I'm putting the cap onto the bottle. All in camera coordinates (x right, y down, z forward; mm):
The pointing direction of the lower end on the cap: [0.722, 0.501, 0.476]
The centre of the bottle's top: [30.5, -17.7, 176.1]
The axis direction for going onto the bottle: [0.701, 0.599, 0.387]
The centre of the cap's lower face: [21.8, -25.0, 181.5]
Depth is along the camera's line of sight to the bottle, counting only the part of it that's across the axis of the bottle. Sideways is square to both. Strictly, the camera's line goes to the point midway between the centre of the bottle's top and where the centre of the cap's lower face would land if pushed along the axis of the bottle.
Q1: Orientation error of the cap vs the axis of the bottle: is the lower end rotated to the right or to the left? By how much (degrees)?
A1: Right, 3.8°
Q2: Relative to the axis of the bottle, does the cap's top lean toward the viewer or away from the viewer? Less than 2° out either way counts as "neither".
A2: Toward
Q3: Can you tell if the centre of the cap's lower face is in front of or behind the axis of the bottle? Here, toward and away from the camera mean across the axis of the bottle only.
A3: Behind
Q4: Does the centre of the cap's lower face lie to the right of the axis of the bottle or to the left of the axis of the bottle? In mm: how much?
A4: Left, 2 mm
